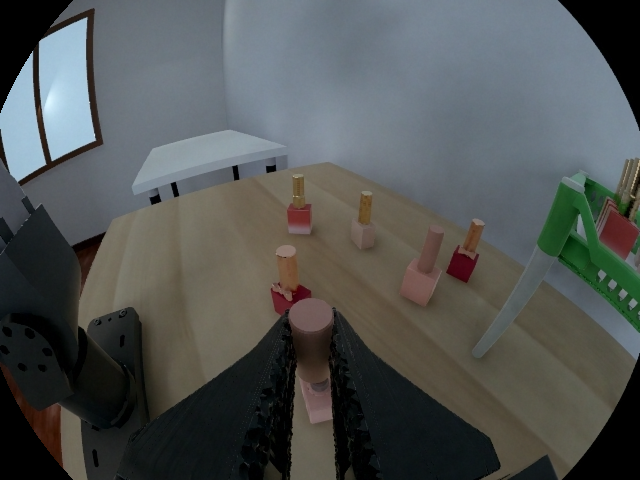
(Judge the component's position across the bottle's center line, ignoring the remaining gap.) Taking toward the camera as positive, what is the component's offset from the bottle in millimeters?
4.3 mm

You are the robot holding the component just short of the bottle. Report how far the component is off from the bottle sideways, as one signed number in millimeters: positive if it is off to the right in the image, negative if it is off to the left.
-2.6 mm
